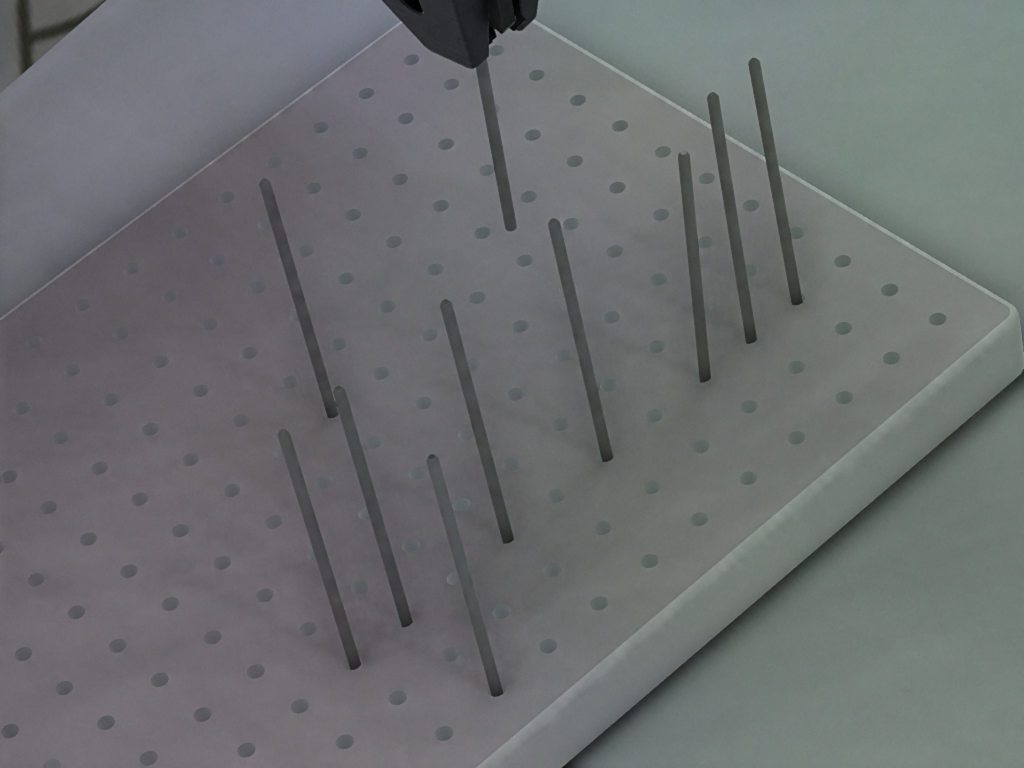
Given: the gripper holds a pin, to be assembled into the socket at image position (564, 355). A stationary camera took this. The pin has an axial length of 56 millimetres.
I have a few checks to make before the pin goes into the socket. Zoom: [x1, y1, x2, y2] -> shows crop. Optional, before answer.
[270, 10, 760, 500]
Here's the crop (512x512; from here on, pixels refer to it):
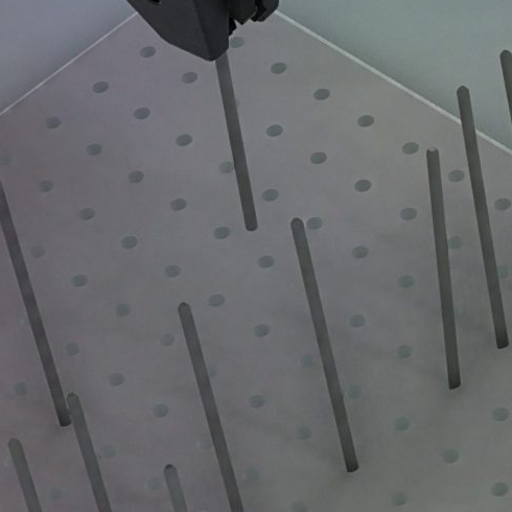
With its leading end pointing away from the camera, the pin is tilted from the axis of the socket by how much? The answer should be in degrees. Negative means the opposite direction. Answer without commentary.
14
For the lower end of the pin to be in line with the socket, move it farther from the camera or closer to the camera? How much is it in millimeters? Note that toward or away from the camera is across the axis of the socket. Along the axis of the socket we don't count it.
6 mm farther
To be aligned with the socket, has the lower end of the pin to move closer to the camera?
no
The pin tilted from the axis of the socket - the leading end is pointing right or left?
left
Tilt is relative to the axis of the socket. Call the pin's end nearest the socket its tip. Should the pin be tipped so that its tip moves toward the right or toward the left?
Its tip should move toward the right.
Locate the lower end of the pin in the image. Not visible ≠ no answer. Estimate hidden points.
(252, 228)
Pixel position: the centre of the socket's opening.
(307, 361)
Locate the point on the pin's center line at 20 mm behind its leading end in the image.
(237, 145)
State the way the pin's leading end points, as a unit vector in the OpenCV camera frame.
[0.10, 0.51, 0.86]
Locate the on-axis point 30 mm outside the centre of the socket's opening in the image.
(271, 207)
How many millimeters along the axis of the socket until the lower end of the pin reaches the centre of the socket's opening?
33 mm
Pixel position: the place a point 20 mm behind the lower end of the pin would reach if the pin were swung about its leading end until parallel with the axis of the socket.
(226, 119)
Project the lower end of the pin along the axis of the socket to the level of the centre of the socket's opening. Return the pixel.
(291, 395)
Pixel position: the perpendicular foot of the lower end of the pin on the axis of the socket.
(268, 193)
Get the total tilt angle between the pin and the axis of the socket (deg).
14
